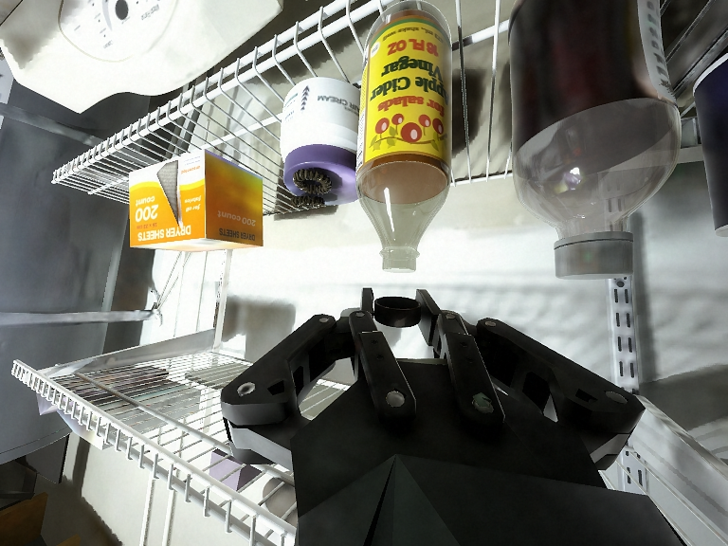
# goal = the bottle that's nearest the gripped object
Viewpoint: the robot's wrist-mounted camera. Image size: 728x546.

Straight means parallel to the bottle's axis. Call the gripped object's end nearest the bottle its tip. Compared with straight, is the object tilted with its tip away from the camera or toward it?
It's tilted with its tip toward the camera.
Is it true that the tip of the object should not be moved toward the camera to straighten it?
Yes
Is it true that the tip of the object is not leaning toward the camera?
No
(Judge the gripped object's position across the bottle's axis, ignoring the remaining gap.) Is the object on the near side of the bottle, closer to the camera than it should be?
Yes
